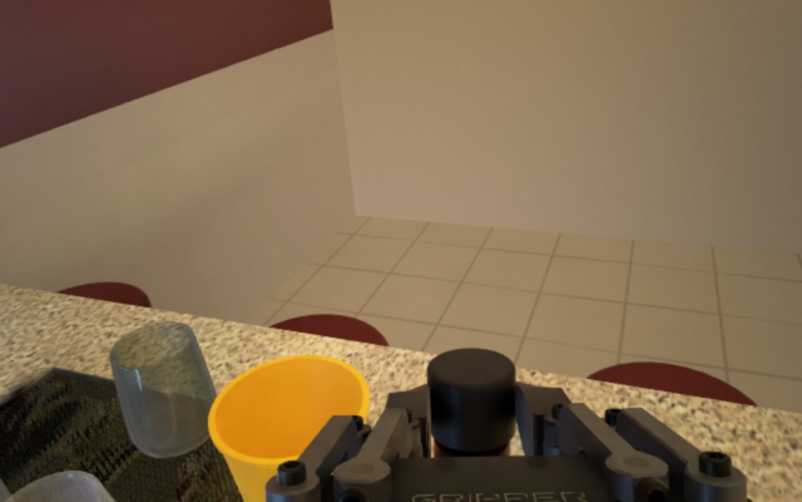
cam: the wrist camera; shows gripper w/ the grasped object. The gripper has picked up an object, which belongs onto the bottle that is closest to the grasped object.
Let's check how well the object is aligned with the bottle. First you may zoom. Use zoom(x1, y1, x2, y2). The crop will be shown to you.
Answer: zoom(390, 322, 570, 502)
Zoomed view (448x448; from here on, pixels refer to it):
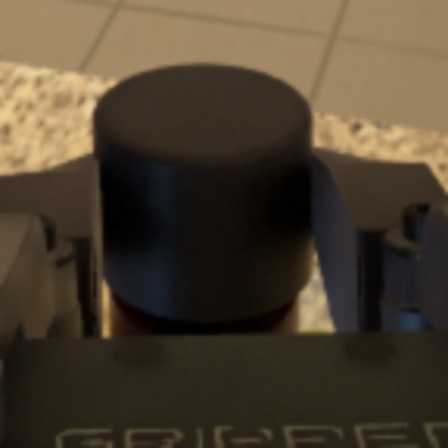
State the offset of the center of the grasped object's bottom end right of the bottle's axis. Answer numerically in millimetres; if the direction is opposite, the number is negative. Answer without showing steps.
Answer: +0.4
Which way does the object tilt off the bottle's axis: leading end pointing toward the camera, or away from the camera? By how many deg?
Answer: toward, 11 deg
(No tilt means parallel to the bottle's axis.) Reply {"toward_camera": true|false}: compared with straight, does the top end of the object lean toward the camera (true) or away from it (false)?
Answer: {"toward_camera": false}
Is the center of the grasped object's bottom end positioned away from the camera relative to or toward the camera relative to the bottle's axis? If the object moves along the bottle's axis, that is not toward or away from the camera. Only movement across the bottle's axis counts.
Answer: toward
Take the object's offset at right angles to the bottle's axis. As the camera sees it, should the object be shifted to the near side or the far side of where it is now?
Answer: the far side
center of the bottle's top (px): (203, 271)
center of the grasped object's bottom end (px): (205, 259)
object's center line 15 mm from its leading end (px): (202, 165)
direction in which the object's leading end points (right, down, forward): [0.05, 0.96, 0.27]
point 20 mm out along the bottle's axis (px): (200, 163)
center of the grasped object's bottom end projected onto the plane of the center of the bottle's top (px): (205, 281)
